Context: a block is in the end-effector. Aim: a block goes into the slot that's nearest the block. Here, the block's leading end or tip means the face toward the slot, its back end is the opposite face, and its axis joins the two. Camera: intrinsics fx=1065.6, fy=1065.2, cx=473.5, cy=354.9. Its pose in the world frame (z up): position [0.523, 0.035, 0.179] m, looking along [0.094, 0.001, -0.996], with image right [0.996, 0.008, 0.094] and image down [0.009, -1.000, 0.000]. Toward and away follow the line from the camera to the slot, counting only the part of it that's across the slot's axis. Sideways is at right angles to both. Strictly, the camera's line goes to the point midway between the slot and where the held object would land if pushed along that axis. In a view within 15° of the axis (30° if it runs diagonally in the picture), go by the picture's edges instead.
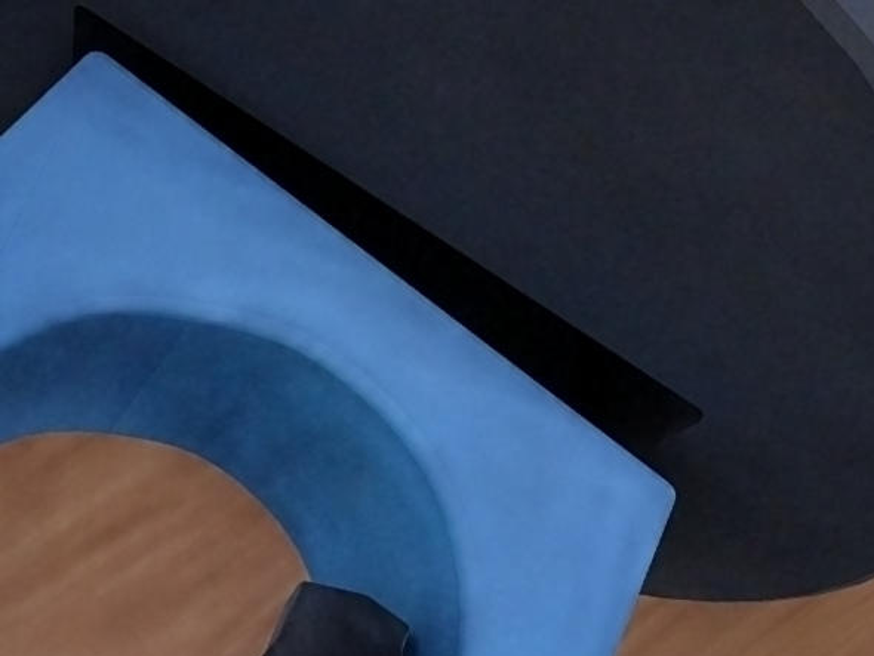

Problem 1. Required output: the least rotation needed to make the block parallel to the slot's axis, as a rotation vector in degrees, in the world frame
[7, -4, 1]
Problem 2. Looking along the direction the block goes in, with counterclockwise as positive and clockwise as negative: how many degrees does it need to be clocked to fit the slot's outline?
6°
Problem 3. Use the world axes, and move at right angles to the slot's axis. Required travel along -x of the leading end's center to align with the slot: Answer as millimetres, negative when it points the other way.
1
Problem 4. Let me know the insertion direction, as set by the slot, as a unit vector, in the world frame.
[0.48, 0.77, -0.42]
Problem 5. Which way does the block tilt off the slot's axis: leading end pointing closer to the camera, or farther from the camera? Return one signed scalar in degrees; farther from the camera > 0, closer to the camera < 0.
8
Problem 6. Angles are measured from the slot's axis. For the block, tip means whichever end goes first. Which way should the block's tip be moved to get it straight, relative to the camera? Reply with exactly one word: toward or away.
toward
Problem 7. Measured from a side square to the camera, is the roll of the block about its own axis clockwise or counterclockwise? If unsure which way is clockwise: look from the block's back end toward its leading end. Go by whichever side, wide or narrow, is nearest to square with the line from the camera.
clockwise
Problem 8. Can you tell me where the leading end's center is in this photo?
(338, 343)
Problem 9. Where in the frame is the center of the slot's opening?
(355, 286)
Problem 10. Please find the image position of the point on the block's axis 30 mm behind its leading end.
(153, 606)
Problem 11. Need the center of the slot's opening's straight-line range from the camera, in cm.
10.5 cm
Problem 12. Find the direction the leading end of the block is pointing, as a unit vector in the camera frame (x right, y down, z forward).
[0.41, -0.70, 0.59]
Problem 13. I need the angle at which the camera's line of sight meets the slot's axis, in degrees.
62 deg
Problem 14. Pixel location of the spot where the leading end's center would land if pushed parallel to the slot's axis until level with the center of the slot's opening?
(369, 295)
